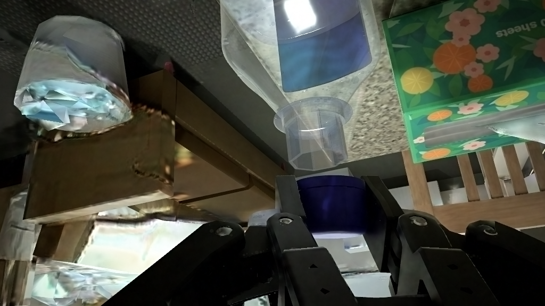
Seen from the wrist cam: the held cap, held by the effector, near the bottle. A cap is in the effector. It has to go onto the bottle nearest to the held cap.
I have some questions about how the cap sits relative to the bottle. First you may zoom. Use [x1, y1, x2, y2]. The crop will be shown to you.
[240, 120, 400, 280]
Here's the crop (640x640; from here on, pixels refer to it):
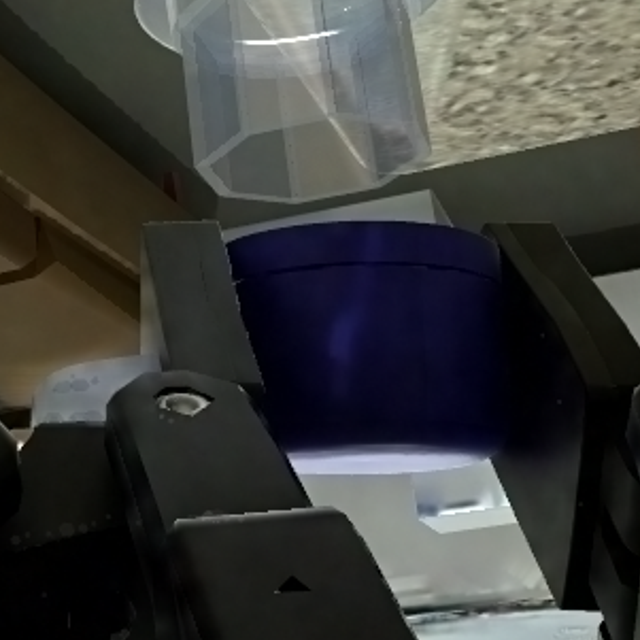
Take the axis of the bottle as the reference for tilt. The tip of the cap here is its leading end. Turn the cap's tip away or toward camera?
away
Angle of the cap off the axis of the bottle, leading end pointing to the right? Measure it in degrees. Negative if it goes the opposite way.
5.4
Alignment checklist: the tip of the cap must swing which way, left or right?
left
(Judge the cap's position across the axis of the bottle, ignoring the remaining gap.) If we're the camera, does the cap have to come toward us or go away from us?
toward us
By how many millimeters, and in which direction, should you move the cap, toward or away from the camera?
7.4 mm toward the camera
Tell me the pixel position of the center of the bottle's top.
x=313, y=161
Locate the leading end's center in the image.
x=352, y=256
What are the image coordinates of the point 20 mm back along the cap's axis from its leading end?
x=361, y=456
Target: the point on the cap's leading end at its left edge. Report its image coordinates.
x=209, y=261
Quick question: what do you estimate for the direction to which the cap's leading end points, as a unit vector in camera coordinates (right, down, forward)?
[0.00, -0.95, 0.31]
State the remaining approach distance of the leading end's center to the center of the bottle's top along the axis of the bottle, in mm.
7.9 mm
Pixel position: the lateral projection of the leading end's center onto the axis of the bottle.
x=324, y=236
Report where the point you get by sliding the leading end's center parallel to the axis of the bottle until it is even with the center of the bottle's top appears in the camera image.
x=342, y=183
